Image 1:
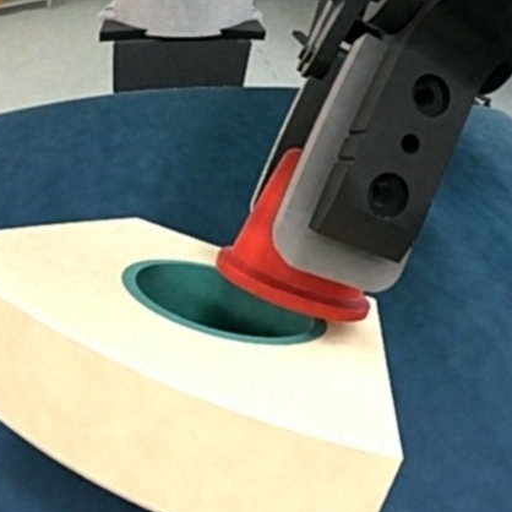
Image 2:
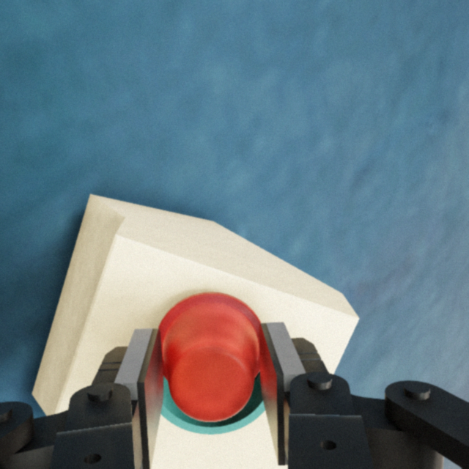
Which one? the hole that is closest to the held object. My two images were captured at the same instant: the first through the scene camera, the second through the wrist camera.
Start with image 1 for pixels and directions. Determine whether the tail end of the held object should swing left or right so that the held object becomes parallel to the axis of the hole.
left

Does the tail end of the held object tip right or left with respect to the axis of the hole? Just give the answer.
right

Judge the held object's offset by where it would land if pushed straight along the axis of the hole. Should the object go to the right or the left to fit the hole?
It should go to the left.

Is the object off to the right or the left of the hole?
It's off to the right.

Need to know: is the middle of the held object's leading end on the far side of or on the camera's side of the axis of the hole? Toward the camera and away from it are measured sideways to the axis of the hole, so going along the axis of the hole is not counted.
far side

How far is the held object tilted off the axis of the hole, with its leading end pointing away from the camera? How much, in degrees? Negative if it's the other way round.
-0.9

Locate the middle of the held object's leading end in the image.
(291, 287)

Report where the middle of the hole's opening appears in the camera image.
(225, 295)

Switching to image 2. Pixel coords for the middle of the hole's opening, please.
(212, 375)

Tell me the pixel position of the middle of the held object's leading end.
(210, 344)

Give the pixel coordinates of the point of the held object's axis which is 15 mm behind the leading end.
(211, 366)

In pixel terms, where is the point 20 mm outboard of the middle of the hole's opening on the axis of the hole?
(213, 411)

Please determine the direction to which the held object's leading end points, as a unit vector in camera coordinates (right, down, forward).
[-0.05, -0.20, 0.98]

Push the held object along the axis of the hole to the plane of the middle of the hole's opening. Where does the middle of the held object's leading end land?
(210, 337)

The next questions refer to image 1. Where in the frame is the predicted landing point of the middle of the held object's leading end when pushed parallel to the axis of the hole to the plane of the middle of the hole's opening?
(285, 307)

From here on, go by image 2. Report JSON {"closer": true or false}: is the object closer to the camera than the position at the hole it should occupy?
{"closer": true}

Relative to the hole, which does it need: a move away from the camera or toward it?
away

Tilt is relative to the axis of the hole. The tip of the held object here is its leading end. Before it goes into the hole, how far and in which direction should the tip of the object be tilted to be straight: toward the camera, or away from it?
3.2° toward the camera

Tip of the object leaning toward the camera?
No
